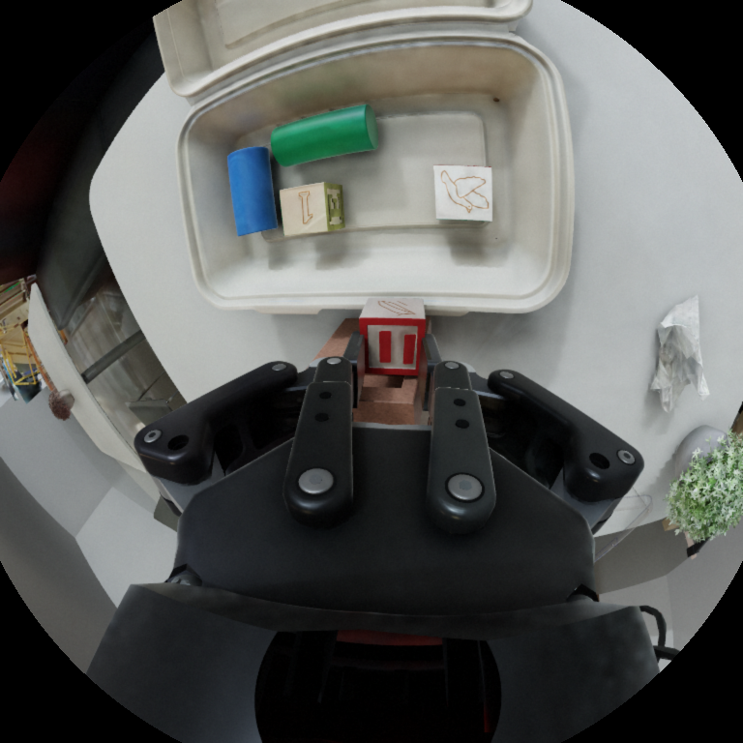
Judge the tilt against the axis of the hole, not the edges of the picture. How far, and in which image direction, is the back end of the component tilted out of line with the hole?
6° to the right
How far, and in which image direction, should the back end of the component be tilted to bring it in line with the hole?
6° to the left
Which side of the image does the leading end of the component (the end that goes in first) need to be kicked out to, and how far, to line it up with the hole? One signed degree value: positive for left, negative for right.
-6°
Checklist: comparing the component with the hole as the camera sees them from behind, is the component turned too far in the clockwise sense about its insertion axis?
No
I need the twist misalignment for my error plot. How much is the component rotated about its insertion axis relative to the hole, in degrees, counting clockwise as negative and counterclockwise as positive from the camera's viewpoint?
8°
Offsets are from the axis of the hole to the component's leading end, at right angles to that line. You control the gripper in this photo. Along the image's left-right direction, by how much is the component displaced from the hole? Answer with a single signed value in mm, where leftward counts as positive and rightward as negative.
-10.7 mm
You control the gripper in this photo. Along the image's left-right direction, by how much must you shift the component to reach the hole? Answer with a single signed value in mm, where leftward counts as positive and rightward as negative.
+10.7 mm
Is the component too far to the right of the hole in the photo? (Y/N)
Y
